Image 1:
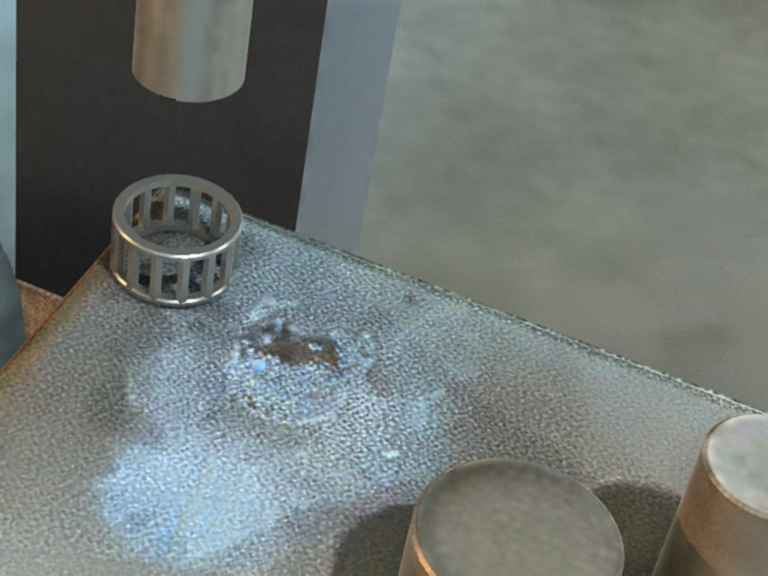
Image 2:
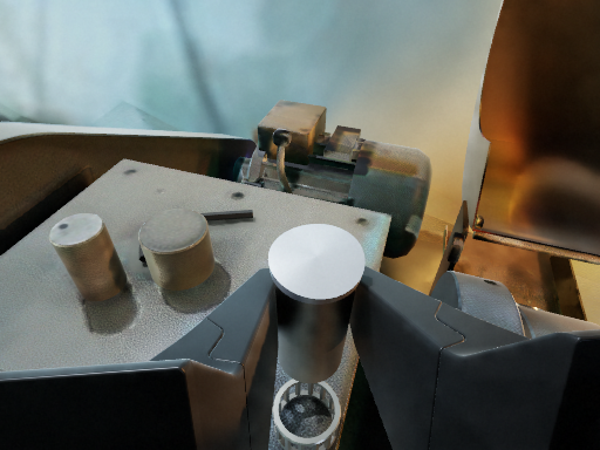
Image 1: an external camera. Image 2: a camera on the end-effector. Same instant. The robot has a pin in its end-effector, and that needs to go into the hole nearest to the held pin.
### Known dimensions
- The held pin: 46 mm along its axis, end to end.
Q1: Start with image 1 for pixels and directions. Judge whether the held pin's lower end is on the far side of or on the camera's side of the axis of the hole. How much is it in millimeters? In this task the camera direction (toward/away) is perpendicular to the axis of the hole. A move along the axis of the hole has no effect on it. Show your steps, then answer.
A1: Image 1: leading end at (188, 74), hole at (178, 213)
Image 2: leading end at (309, 352), hole at (306, 407)
Let g be the gap along the axis, d the offset away from image 1's camera, and s the offset to the right in image 1
s ≈ -0.3 mm
In image 1 it looks 24.6 mm out along the axis: 0.77 g + 0.64 d = 24.6
In image 2 it looks 15.5 mm out along the axis: 0.4 g - 0.9 d - 0.17 s = 15.5
Solving: g = 33.7 mm, d = -2.2 mm
Final answer: camera's side, 2.2 mm
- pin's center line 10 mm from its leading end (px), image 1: (192, 24)
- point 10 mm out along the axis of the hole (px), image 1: (181, 172)
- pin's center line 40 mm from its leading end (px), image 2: (315, 272)
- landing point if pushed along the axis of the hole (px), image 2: (306, 401)
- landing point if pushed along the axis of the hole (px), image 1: (176, 221)
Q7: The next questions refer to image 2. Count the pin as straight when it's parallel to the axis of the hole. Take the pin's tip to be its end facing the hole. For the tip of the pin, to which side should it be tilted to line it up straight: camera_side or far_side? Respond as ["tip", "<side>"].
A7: ["tip", "camera_side"]
